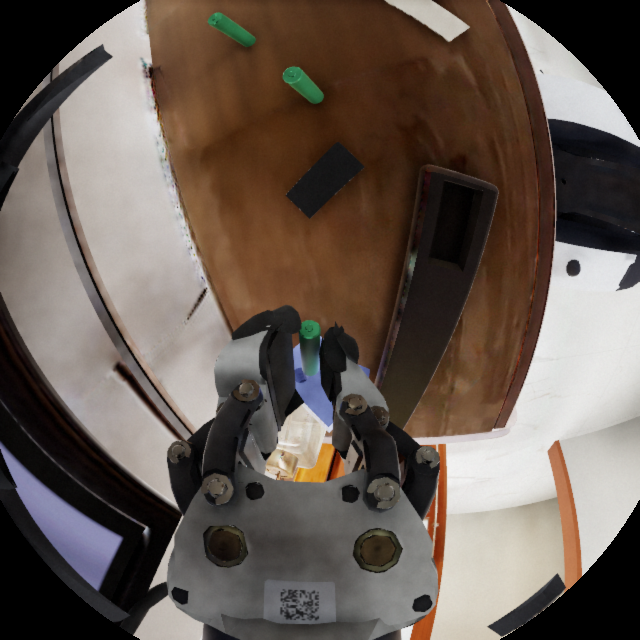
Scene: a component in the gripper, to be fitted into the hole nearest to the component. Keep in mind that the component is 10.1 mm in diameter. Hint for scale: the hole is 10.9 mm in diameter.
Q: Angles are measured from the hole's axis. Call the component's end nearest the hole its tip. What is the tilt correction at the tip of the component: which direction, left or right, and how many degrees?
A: Right, 5°
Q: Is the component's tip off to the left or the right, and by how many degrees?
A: The left, 5°
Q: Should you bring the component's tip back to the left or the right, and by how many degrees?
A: The right, 5°
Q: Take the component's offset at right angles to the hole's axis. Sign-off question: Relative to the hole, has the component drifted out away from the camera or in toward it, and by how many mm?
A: In toward the camera, 4.4 mm
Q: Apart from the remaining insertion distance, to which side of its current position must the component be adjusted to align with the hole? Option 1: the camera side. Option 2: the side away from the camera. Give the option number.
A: 2
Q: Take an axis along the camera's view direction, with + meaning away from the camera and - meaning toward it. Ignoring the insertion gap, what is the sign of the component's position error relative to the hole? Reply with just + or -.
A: -
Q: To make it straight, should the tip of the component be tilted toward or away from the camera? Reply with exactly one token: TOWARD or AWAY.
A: AWAY
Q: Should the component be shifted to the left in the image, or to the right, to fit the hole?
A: It should be shifted to the left.
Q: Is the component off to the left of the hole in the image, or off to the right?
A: It's off to the right.
